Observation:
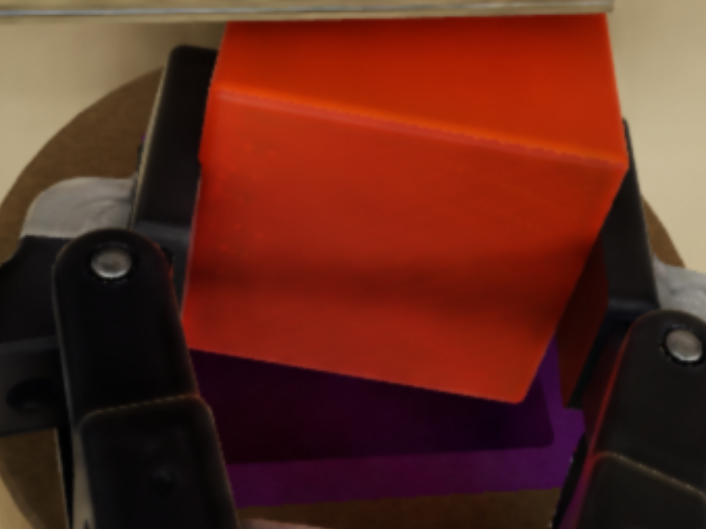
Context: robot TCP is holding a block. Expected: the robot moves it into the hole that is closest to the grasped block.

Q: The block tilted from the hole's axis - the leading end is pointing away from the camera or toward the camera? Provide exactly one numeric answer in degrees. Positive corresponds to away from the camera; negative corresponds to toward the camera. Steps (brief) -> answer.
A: If it were straight, the block would be seen about 38° from end-on
It's seen about 43° from end-on
Its tail end leans 43 - 38 = 5° away from the camera, so its leading end points toward the camera
Answer: -5
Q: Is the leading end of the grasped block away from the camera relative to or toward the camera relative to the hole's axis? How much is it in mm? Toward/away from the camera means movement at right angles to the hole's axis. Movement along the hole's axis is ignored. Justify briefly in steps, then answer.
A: Leading end at (360, 243), hole at (352, 291)
Gap along the axis ≈ 5.5 mm
Pushed straight in, it lands at (356, 263)
Its miss has a component of 27.8 px away from the camera
Scale that way ≈ 5.14 px/mm
Offset = 27.8 / 5.14 = 5.4 mm
Answer: 5.4 mm away
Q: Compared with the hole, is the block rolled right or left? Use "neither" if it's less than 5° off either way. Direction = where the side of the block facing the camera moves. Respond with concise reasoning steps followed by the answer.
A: Across its leading end, its midline runs from (200, 214) to (518, 270)
Matched to the hole, that would run from (198, 240) to (513, 245)
So it's rolled about 12° left
Answer: Left
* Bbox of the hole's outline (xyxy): [175, 156, 557, 467]
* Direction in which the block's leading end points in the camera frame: [-0.19, 0.78, 0.60]
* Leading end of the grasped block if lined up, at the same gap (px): (356, 270)
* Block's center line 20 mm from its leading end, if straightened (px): (379, 161)
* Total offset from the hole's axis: 5.4 mm
